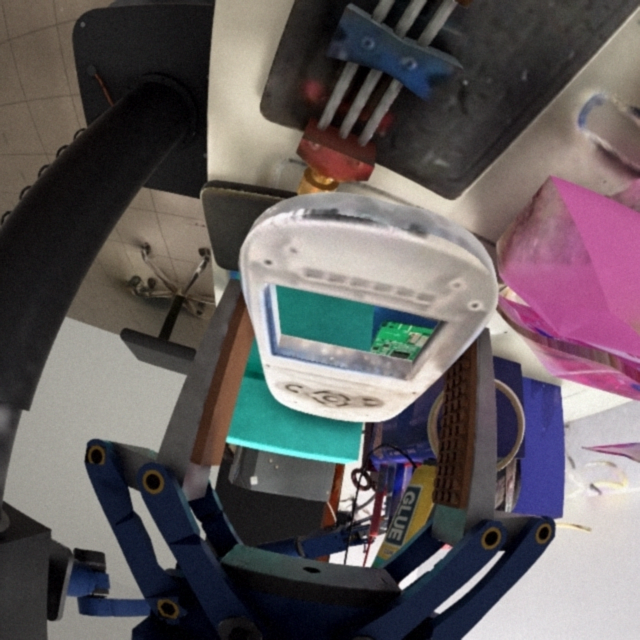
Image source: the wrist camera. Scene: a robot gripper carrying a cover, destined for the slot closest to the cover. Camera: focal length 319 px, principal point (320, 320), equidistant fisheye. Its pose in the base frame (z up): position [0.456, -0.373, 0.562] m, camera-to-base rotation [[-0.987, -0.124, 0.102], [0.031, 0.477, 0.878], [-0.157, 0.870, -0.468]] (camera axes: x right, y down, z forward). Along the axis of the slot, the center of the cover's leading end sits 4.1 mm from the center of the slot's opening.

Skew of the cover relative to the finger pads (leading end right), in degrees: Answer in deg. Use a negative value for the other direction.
0

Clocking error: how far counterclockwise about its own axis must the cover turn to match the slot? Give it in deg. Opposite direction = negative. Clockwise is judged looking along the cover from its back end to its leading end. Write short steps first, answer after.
Across its leading end, its midline runs from (308, 406) to (354, 414)
Matched to the slot, that would run from (308, 407) to (354, 414)
So it's rolled about 2° clockwise
Final answer: 2

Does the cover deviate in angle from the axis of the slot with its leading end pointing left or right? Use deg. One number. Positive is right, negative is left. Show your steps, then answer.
Leading end at (331, 410)
50 mm back along its center line: (343, 374)
If it were straight, that would be at (344, 386)
The difference has a component of 0.8 px left
At about 2.45 px/mm, that's 0.8 / 2.45 = 0.3 mm
Its back end leans asin(0.3 / 50) = 0° that way
Final answer: 0

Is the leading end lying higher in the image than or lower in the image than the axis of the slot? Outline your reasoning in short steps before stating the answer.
Leading end at (331, 410), slot at (285, 373)
Gap along the axis ≈ 4.1 mm
Pushed straight in, it lands at (330, 412)
Its miss has a component of 37.4 px down in the image
Scale that way ≈ 1.69 px/mm
Offset = 37.4 / 1.69 = 22.1 mm
Final answer: lower

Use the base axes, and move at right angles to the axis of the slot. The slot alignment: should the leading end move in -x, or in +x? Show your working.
Move right ≈ -26.1 mm, along [-0.98, 0.11, -0.16]
Move down in the image ≈ -22.0 mm, along [-0.16, 0.02, 0.99]
x: -26.1 × -0.98 + -22.0 × -0.16 = 29.1 mm
Final answer: +x

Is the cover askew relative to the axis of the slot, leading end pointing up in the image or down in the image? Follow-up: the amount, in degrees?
down, 6°

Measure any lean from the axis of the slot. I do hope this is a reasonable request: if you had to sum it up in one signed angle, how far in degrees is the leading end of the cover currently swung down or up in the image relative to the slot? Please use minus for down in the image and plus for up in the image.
-6°

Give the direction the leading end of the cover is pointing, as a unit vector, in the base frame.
[0.08, 0.99, 0.10]

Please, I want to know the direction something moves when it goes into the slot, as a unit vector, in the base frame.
[0.11, 0.99, 0.00]

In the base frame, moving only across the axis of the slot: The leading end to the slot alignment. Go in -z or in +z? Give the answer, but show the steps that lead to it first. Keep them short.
Move right ≈ -26.1 mm, along [-0.98, 0.11, -0.16]
Move down in the image ≈ -22.0 mm, along [-0.16, 0.02, 0.99]
z: -26.1 × -0.16 + -22.0 × 0.99 = -17.6 mm
Final answer: -z

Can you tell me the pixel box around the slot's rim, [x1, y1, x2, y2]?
[226, 353, 344, 394]

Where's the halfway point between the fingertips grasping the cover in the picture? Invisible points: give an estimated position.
(361, 299)

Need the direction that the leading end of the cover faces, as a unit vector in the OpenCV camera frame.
[-0.07, 0.55, 0.83]

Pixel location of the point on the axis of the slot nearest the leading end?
(284, 371)
